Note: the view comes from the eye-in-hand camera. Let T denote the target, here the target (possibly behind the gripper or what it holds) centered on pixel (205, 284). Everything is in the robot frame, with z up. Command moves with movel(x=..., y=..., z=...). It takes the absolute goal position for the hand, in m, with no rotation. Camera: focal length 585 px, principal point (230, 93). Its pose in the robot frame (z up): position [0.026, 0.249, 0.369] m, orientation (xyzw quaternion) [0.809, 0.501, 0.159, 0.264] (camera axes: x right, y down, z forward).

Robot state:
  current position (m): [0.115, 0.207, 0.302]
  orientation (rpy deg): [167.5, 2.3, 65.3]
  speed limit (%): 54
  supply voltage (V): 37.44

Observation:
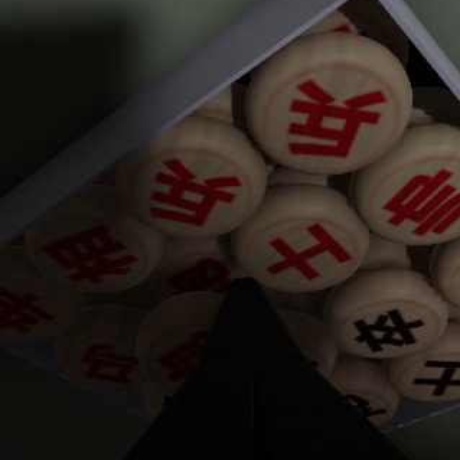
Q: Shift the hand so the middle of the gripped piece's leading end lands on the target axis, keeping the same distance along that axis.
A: movel(x=0.111, y=0.209, z=0.302)
